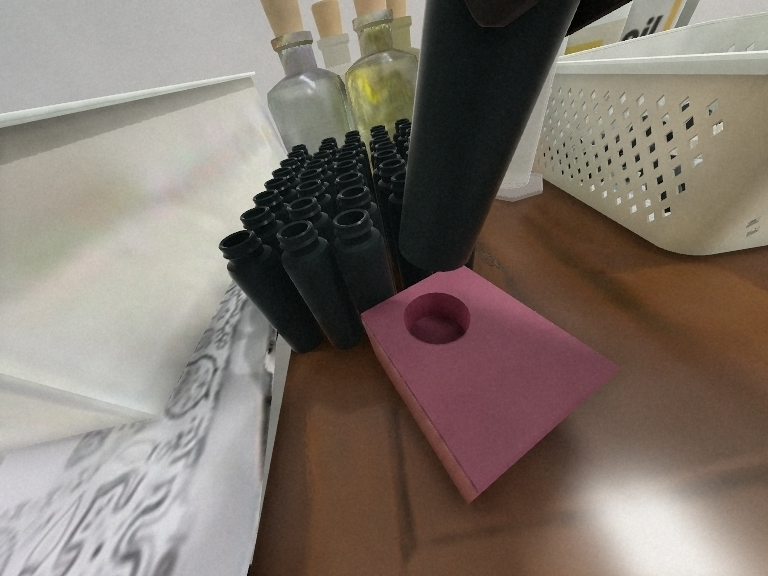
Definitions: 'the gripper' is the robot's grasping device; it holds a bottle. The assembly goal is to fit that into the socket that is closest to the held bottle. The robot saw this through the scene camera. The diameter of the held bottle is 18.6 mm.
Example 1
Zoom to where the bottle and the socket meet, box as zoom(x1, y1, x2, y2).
zoom(290, 60, 750, 520)
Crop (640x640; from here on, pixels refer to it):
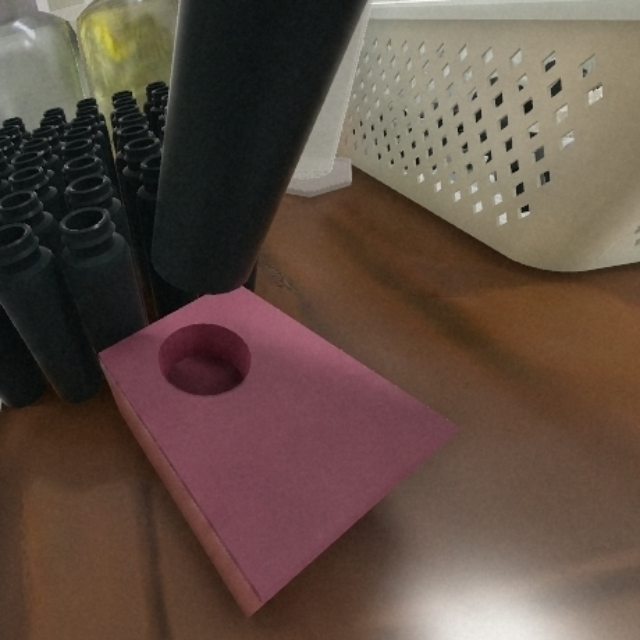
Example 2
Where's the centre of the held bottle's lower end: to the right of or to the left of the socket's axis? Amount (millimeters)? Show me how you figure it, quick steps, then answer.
Lower end at (199, 263), socket at (203, 356)
Gap along the axis ≈ 28.4 mm
Pushed straight in, it lands at (203, 356)
Its miss has a component of 0.2 px right
Scale that way ≈ 4.08 px/mm
Offset = 0.2 / 4.08 = 0.0 mm
=> 0.0 mm
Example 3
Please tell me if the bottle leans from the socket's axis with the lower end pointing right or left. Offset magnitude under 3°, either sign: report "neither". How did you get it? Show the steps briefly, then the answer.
Lower end at (199, 263)
30 mm back along its center line: (251, 66)
If it were straight, that would be at (191, 66)
The difference has a component of 59.7 px right
At about 8.62 px/mm, that's 59.7 / 8.62 = 6.9 mm
Its top leans asin(6.9 / 30) = 13° that way, so its lower end points left
=> Left
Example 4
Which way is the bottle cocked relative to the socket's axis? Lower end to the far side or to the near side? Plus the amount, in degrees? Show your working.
If it were straight, the bottle would be seen about 55° from end-on
It's seen about 52° from end-on
Its top leans 55 - 52 = 3° to the near side, so its lower end points to the far side
=> Far side, 3°
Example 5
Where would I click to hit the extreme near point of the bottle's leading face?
(200, 297)
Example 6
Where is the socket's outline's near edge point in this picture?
(204, 396)
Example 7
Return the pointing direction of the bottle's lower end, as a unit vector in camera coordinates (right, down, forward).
[-0.04, 0.66, 0.75]
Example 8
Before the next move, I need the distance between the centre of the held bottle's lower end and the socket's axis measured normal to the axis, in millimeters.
0.1 mm
